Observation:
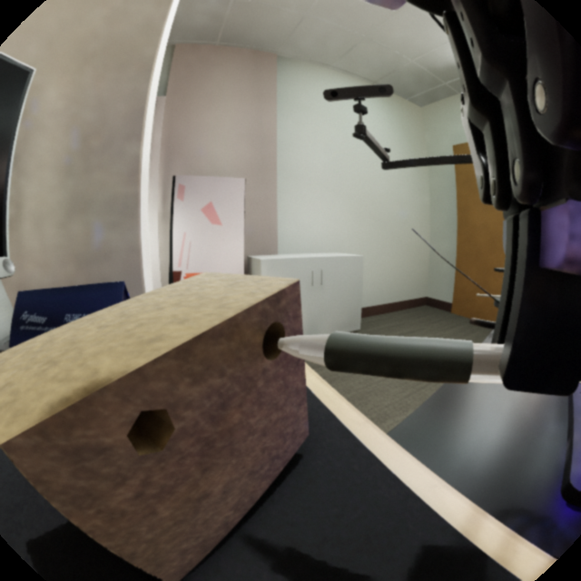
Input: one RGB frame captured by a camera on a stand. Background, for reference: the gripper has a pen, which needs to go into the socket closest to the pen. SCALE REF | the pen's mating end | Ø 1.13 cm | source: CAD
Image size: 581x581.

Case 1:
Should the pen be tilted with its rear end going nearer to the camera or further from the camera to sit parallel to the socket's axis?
Further
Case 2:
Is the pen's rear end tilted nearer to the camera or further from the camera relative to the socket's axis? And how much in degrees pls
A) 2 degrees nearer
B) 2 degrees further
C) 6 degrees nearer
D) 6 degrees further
A
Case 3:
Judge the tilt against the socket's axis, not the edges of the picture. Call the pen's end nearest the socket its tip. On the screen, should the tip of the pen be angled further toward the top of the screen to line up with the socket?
Yes
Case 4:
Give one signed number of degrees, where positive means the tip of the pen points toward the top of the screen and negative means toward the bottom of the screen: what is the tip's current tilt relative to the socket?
-4
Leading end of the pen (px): (280, 343)
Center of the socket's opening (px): (274, 341)
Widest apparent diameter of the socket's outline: 40 px
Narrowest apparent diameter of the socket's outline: 21 px
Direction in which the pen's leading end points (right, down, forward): [-0.85, -0.02, 0.52]
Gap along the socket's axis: 0.002 m
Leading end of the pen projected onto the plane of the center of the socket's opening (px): (274, 342)
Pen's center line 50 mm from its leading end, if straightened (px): (448, 374)
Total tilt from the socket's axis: 4 degrees
